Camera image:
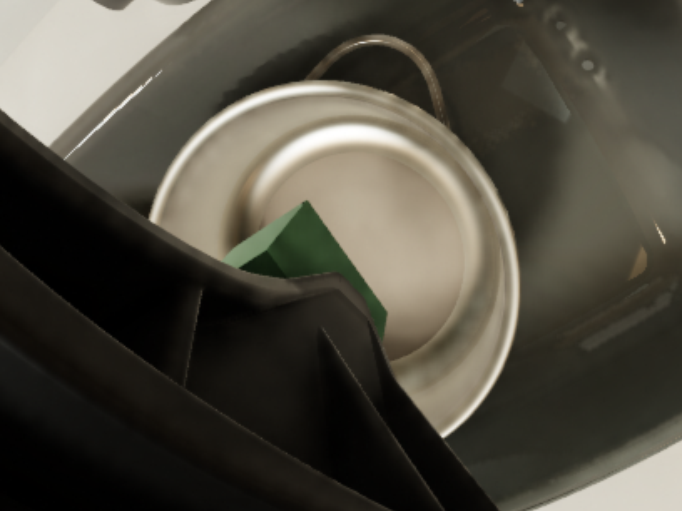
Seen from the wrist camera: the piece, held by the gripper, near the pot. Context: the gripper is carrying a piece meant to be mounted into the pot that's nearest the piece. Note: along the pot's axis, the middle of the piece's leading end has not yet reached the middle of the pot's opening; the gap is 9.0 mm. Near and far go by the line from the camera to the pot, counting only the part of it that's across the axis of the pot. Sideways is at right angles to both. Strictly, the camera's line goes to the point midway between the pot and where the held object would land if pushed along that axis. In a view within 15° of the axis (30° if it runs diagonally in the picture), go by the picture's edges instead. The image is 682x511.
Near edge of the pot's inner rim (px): x=484, y=188
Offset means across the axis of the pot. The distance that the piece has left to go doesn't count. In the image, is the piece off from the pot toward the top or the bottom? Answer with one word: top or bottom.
top
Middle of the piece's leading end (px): x=310, y=280
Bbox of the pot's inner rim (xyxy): [150, 91, 511, 461]
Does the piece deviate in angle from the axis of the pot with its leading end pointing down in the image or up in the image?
Up
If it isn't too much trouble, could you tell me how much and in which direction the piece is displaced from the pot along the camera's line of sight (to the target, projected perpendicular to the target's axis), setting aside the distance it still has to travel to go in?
5 mm toward the camera
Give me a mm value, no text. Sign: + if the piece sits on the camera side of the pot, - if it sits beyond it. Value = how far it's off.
5
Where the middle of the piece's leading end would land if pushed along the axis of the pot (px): x=320, y=274
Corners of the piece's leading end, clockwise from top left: x=233, y=247, x=307, y=199, x=388, y=312, x=312, y=352
